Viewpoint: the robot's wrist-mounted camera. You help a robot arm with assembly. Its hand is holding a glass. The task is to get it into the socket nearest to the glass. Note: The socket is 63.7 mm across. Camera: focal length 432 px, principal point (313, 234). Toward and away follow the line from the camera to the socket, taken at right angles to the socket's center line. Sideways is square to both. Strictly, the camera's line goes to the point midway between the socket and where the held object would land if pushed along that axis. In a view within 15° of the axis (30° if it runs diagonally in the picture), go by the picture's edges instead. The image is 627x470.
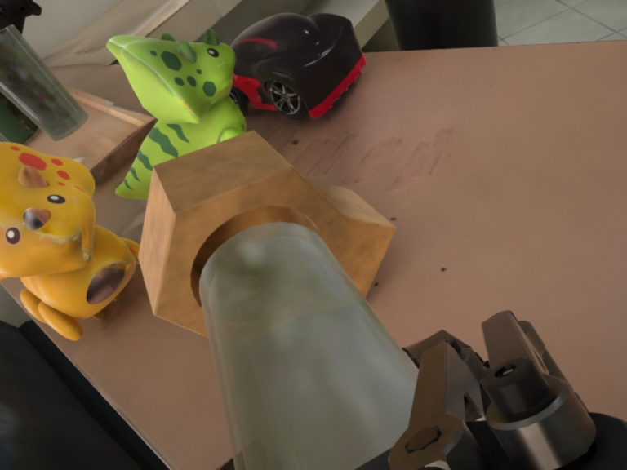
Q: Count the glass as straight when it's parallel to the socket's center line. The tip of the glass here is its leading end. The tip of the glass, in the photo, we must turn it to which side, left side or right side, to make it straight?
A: left
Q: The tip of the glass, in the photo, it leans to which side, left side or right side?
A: right
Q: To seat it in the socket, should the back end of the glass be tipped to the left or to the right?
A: right
